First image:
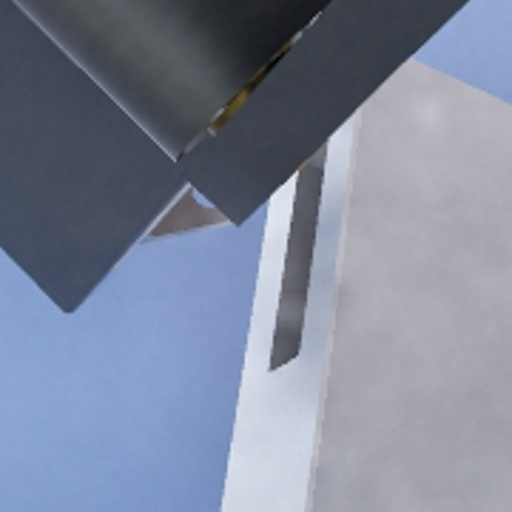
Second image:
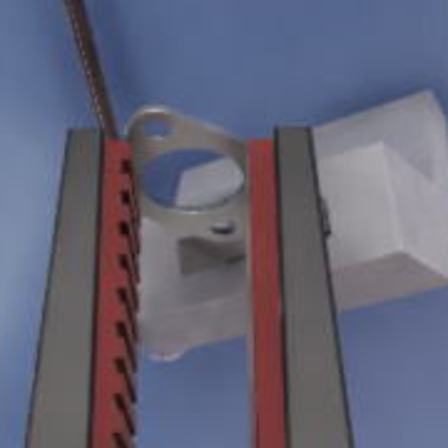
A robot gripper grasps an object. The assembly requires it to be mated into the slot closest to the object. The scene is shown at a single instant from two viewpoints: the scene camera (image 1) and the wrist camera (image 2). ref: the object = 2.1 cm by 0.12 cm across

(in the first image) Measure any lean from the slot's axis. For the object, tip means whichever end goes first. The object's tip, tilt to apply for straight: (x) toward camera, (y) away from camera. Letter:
y
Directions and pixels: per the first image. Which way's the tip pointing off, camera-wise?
Toward the camera.
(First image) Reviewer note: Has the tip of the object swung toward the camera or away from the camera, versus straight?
The tip has swung 19.6° toward the camera.
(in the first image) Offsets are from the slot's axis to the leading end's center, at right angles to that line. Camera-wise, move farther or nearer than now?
Farther
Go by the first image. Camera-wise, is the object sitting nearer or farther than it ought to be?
nearer
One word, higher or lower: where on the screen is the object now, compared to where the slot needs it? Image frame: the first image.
higher
